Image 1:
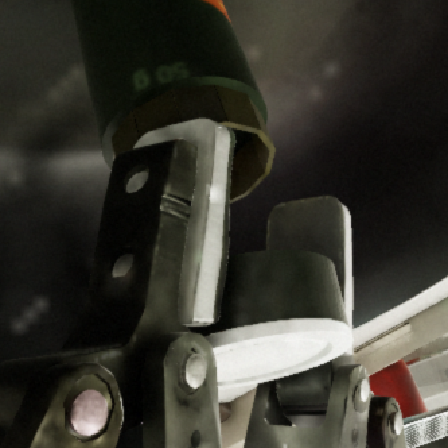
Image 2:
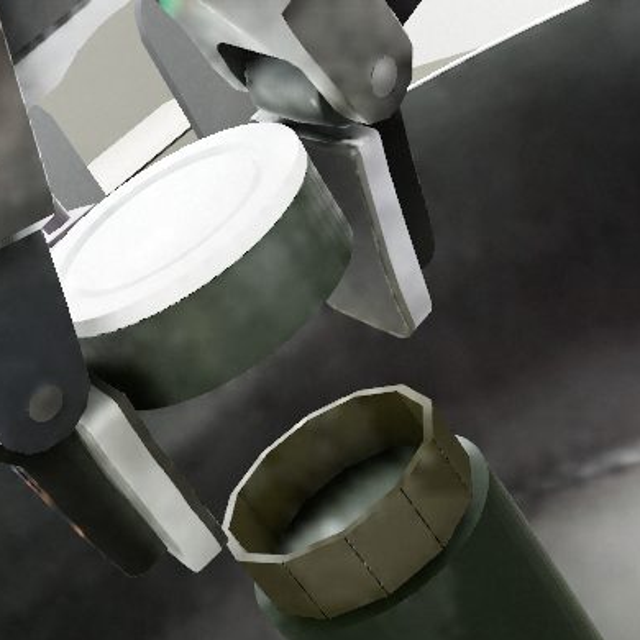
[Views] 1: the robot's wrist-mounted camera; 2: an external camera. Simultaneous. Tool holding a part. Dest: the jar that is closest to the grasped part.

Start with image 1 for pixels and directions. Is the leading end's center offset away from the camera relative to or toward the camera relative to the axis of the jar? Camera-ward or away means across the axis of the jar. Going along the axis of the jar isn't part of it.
away

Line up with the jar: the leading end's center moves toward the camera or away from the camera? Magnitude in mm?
toward, 2.4 mm

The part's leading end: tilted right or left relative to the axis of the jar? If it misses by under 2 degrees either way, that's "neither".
right

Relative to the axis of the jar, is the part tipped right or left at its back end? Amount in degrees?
left, 7 degrees

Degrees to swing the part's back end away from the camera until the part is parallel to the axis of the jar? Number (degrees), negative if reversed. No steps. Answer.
-3

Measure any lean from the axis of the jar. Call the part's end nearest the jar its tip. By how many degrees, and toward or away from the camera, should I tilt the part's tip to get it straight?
3 degrees, away from the camera.
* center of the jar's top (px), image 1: (201, 175)
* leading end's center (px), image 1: (241, 291)
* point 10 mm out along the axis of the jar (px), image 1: (212, 211)
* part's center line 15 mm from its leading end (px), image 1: (254, 366)
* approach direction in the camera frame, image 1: [-0.35, -0.76, 0.54]
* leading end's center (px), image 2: (220, 303)
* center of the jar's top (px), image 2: (323, 467)
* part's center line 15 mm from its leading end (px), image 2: (157, 214)
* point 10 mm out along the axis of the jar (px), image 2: (284, 417)
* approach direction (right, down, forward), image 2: [0.57, 0.75, 0.34]
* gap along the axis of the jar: 28.8 mm
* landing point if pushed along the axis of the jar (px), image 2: (336, 456)
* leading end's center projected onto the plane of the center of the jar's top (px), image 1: (205, 179)
